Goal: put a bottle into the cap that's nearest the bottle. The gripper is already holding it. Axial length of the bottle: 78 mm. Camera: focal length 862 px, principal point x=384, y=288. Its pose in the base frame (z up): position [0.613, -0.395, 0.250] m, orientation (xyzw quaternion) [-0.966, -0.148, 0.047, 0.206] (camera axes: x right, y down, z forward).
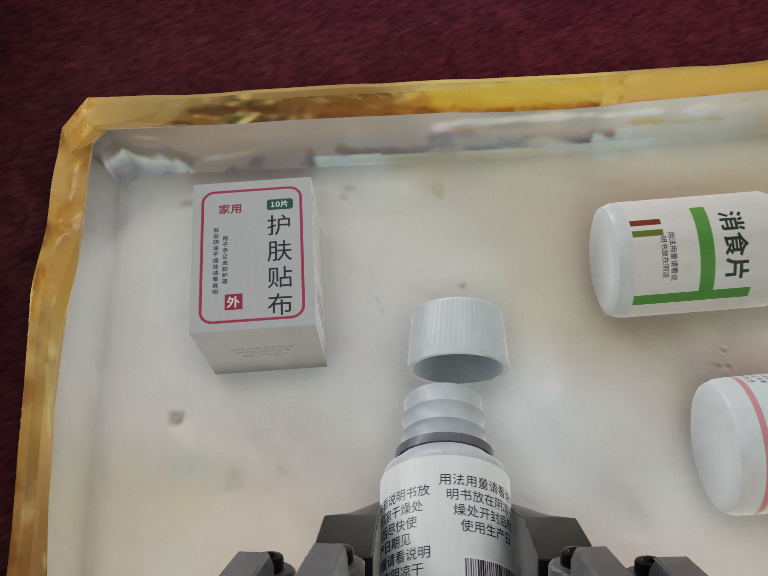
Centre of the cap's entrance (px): x=458, y=369
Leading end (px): x=442, y=403
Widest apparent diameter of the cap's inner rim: 92 px
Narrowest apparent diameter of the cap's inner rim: 30 px
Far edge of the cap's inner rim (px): x=457, y=383
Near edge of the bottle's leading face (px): x=442, y=382
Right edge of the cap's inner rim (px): x=504, y=369
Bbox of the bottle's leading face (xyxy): [404, 382, 481, 422]
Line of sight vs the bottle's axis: 59.5°
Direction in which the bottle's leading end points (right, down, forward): [0.02, -0.79, 0.62]
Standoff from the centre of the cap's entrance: 10 mm
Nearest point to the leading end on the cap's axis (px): x=458, y=403
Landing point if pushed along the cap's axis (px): x=442, y=369
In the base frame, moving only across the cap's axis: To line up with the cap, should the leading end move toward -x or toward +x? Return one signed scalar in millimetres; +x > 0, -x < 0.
+4
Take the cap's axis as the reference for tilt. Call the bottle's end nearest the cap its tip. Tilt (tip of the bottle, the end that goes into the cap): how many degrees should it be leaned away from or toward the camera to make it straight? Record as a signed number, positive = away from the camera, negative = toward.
-13.9°
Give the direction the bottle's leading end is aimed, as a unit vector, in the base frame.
[-0.28, 0.93, -0.24]
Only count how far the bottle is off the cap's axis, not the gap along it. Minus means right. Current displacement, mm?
4 mm
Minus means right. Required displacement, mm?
-4 mm
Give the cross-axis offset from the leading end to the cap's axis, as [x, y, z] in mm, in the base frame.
[4.2, 1.3, 0.2]
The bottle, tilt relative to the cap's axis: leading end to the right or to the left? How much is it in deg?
Left, 0.9°
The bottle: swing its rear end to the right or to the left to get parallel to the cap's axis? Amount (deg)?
Left, 0.9°
